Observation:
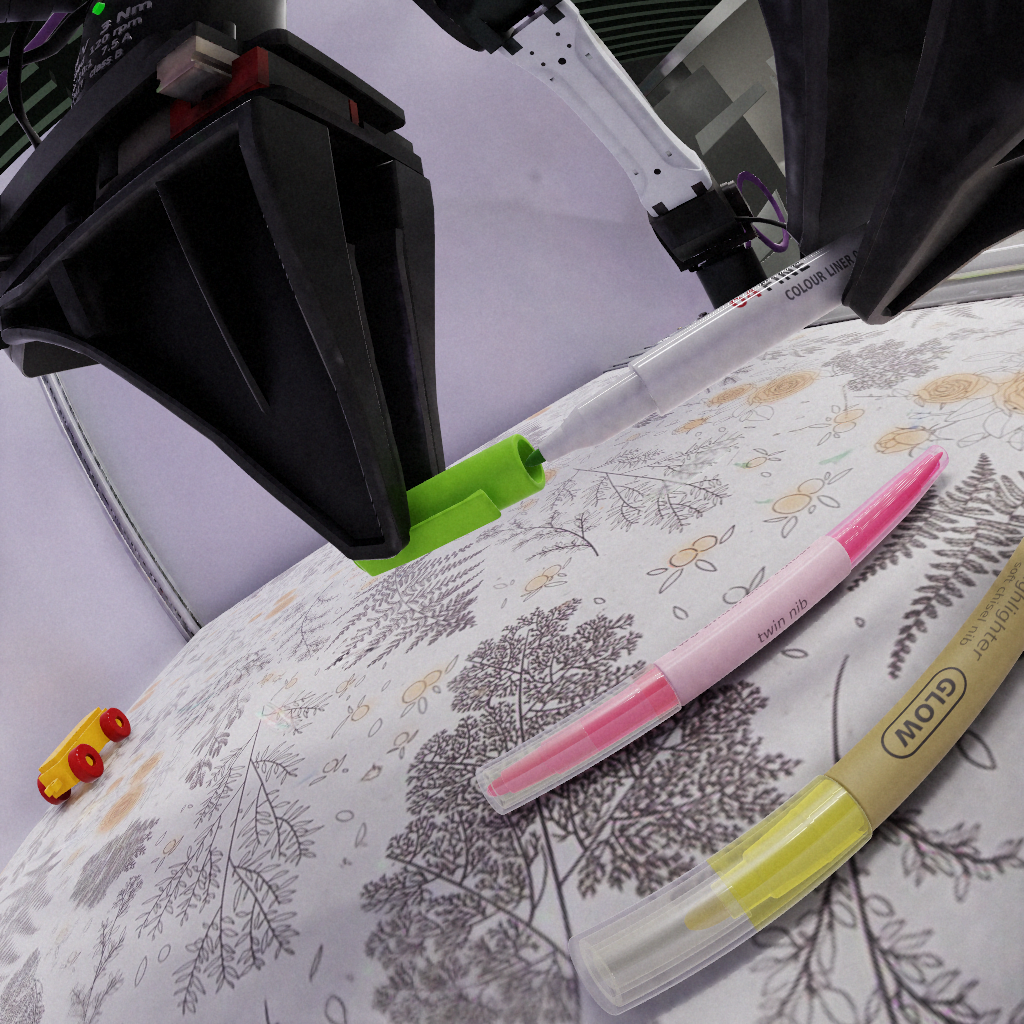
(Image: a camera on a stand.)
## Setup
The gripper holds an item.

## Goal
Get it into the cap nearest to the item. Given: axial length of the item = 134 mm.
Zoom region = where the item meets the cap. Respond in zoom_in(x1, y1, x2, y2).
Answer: zoom_in(470, 340, 690, 560)
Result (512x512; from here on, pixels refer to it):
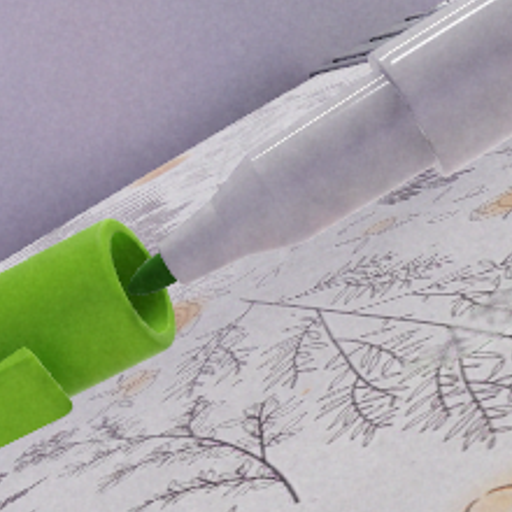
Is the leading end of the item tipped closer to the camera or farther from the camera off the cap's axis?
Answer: closer
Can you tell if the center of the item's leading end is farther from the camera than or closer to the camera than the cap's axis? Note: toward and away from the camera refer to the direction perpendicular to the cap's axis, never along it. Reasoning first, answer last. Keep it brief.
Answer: Leading end at (128, 291), cap at (139, 282)
Gap along the axis ≈ 0.6 mm
Pushed straight in, it lands at (121, 295)
Its miss has a component of 22.6 px closer to the camera
Scale that way ≈ 4.25 px/mm
Offset = 22.6 / 4.25 = 5.3 mm
=> closer
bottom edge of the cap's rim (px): (164, 331)
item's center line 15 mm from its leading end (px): (304, 180)
